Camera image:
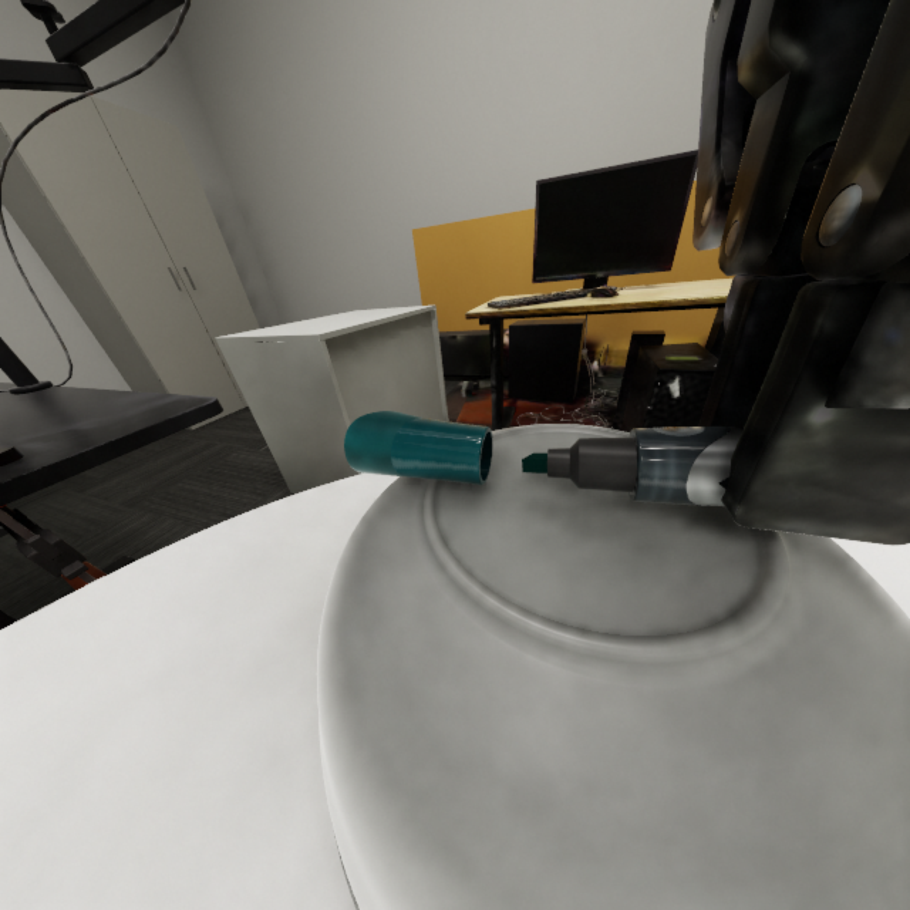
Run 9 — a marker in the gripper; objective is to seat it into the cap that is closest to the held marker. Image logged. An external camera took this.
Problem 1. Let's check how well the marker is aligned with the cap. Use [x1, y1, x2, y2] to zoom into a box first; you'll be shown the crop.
[410, 360, 690, 640]
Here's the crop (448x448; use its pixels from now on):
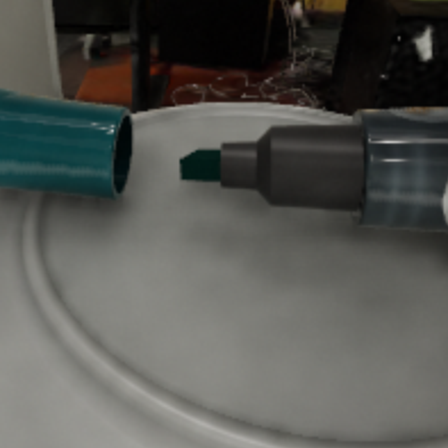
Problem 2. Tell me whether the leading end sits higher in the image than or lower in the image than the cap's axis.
Lower
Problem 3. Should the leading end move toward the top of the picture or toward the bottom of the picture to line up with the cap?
Up
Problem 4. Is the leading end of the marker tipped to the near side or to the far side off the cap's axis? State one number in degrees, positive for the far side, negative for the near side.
5
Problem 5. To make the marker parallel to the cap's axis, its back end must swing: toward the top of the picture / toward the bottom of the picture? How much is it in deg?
Down, 6°
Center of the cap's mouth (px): (123, 154)
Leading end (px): (181, 166)
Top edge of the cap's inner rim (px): (127, 115)
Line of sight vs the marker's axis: 80°
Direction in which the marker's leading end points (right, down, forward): [-0.92, -0.01, 0.39]
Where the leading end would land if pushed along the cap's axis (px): (119, 158)
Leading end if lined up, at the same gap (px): (184, 161)
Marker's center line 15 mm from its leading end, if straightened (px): (283, 178)
